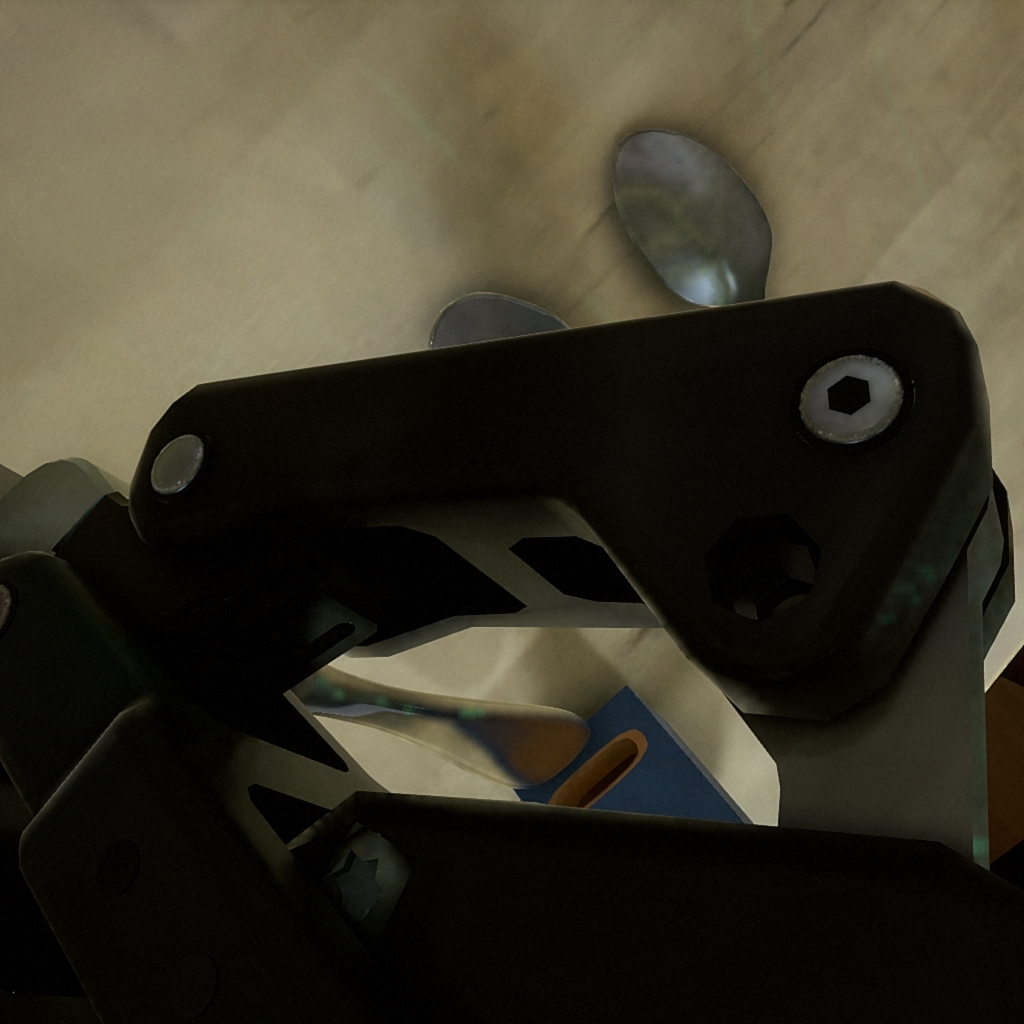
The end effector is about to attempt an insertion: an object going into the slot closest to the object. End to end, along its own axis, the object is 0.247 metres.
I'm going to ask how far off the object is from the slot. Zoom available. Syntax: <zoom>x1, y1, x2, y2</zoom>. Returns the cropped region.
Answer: <zoom>390, 600, 680, 890</zoom>
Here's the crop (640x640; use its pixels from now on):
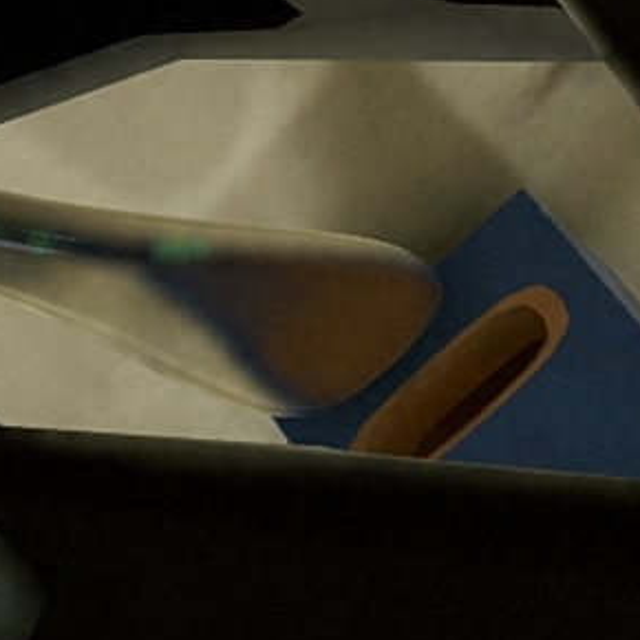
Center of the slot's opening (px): (456, 389)
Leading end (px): (389, 345)
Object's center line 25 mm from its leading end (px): (297, 323)
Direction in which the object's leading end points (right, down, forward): [0.42, 0.29, 0.86]
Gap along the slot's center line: 3.0 mm
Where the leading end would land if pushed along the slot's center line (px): (398, 351)
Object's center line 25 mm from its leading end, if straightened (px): (303, 289)
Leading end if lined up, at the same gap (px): (447, 383)
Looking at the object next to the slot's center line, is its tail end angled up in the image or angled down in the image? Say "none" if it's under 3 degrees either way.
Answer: Down
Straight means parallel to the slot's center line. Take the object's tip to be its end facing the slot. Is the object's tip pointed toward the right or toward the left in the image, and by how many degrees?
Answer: Toward the right, 2°
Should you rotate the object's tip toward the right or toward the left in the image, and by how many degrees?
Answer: Toward the left, 2°
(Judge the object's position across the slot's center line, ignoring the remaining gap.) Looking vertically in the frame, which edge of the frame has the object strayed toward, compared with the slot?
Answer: The top edge
